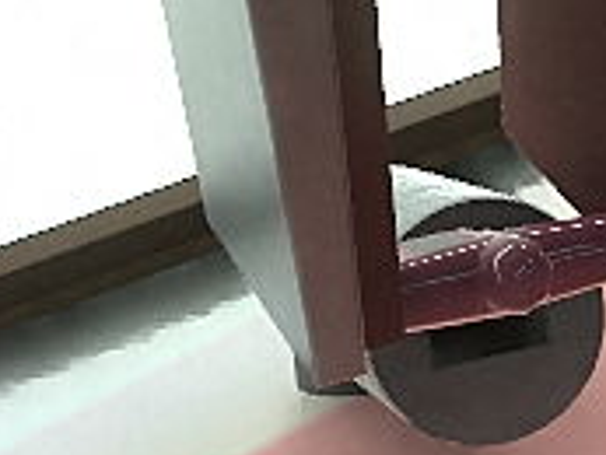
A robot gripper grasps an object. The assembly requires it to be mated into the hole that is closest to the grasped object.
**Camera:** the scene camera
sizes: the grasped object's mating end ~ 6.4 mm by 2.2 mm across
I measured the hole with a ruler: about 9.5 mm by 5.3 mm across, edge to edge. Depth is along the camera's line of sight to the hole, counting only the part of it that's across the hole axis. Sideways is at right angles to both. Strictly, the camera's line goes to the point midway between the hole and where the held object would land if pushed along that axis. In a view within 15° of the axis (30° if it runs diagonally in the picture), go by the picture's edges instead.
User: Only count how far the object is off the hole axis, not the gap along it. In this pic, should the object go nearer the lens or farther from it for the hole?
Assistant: Farther
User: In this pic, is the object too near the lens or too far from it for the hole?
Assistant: Too near
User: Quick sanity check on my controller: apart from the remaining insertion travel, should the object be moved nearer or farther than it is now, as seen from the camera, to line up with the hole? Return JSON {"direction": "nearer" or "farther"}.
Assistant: {"direction": "farther"}
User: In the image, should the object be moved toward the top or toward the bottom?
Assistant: Bottom
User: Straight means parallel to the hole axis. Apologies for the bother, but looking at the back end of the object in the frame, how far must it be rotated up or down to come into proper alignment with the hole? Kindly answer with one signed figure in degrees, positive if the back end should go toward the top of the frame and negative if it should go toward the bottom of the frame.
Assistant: -2°
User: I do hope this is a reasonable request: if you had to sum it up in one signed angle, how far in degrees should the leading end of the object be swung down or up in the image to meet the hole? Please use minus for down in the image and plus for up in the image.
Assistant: +2°
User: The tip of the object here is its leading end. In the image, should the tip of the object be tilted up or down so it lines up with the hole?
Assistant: up
